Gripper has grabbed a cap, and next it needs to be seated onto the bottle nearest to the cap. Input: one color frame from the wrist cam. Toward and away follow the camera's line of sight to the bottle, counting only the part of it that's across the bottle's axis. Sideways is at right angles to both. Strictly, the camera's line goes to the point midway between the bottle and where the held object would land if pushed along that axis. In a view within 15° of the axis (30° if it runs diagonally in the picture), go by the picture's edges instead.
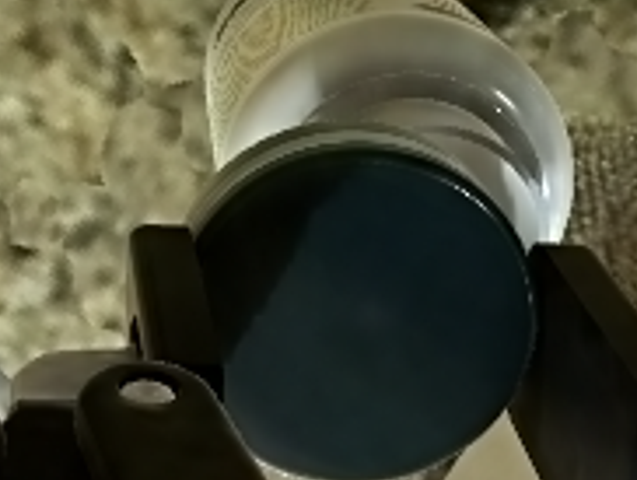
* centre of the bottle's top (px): (425,242)
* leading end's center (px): (339,282)
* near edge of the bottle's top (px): (379,134)
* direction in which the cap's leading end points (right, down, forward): [0.05, -0.27, 0.96]
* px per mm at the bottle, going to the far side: 7.2
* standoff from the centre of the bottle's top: 18 mm
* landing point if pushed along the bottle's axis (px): (321,231)
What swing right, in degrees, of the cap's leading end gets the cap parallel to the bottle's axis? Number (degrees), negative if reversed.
1
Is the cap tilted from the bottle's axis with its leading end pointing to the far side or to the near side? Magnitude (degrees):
1° to the near side
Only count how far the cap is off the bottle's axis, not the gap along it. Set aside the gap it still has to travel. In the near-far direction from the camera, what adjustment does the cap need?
Move it farther from the camera.
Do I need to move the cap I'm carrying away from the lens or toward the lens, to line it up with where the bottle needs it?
I need to move it away from the lens.
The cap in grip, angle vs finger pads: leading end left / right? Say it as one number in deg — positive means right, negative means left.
2
